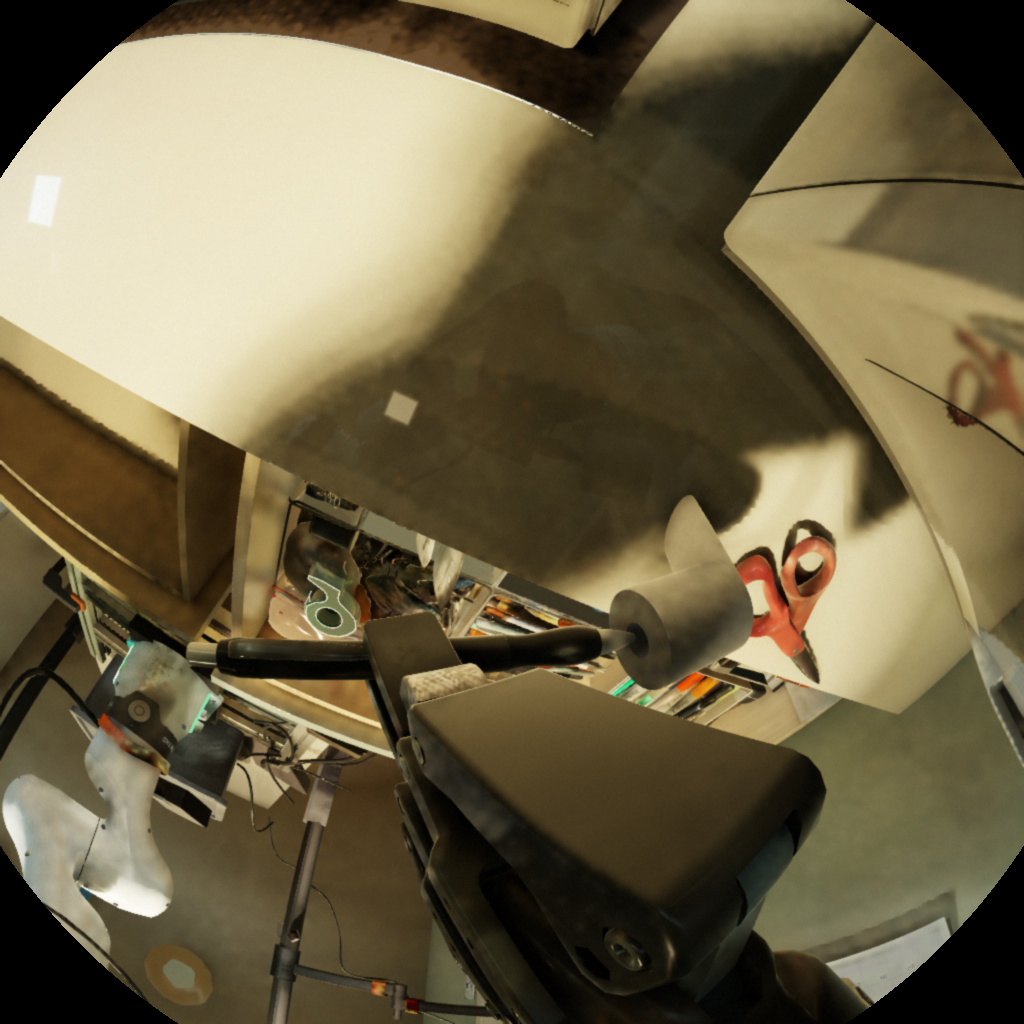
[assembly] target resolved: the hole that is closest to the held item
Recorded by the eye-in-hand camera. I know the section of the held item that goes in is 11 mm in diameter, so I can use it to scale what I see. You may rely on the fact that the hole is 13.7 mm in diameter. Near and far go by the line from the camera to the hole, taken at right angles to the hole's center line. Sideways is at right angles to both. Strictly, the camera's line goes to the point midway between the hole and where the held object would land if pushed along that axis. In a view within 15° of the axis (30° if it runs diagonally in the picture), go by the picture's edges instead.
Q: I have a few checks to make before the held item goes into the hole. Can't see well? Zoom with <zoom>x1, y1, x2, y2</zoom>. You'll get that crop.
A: <zoom>550, 560, 710, 720</zoom>
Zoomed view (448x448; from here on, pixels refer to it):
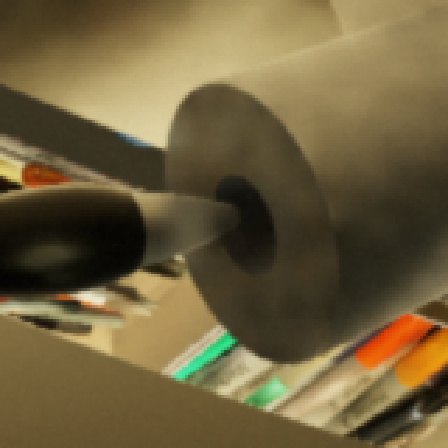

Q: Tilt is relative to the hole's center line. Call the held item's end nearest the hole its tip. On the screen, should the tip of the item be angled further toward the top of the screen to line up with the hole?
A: Yes

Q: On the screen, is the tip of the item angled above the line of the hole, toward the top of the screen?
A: No

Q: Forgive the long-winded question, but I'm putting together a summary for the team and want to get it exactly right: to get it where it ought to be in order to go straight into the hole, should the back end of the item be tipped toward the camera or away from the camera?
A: Away

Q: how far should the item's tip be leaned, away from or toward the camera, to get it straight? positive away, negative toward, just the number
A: -5°

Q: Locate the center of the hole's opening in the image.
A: (244, 226)

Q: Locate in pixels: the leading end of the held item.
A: (235, 215)

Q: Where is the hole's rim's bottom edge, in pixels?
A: (262, 276)

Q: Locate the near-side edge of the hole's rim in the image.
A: (271, 216)

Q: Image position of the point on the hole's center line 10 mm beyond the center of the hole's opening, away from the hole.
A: (178, 251)

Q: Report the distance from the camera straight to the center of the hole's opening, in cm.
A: 15.3 cm

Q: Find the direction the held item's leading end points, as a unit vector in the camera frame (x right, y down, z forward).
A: [0.94, 0.02, 0.33]

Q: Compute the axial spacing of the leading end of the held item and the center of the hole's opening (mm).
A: 0.6

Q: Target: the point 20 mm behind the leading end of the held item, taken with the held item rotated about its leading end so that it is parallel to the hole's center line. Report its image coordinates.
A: (98, 265)

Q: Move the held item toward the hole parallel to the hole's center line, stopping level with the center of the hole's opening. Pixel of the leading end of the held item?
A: (239, 214)
